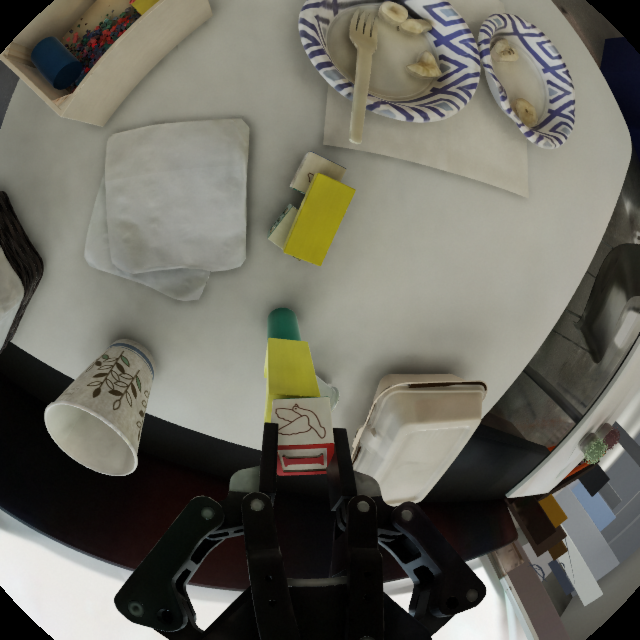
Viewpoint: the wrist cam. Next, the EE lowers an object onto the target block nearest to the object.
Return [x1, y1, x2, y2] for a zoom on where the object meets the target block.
[230, 360, 370, 500]
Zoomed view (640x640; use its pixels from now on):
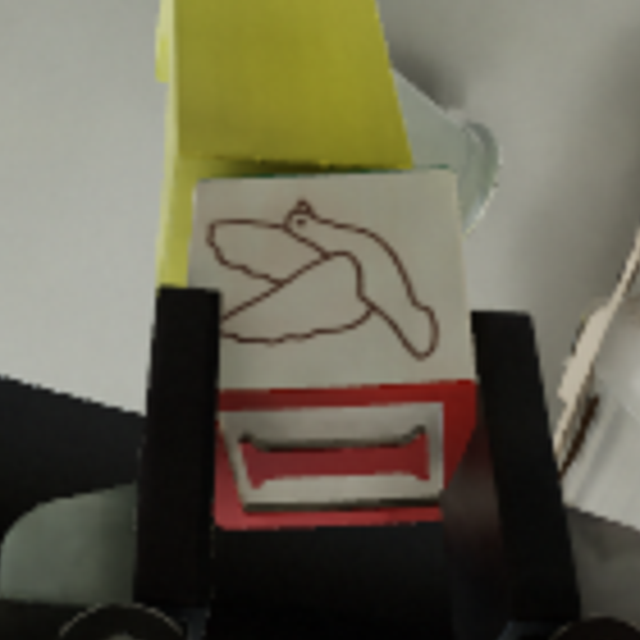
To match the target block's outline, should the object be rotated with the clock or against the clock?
with
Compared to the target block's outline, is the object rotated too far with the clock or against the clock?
against
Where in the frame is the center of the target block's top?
(281, 248)
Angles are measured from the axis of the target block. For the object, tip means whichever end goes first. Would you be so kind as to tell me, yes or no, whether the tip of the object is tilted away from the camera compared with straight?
No
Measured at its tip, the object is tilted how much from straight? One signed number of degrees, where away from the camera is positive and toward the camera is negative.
-4°
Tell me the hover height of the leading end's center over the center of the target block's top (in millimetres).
5.1
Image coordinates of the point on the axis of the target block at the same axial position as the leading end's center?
(284, 277)
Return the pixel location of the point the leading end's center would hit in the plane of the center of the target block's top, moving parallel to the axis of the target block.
(328, 225)
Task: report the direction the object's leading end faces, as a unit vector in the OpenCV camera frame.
[-0.05, -0.52, 0.85]
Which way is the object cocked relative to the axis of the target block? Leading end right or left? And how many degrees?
7° right
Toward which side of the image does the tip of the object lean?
Right
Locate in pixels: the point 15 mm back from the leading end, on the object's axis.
(334, 353)
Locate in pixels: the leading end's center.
(332, 254)
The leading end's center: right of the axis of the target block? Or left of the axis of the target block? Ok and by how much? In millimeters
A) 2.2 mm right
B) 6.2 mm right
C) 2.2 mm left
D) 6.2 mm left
B
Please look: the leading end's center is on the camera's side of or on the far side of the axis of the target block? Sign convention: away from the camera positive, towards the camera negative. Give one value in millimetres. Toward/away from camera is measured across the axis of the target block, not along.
-3.0
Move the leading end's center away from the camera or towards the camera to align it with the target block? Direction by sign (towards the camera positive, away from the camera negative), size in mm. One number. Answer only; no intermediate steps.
-3.0
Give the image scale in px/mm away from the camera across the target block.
5.4
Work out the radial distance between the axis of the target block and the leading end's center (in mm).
6.9
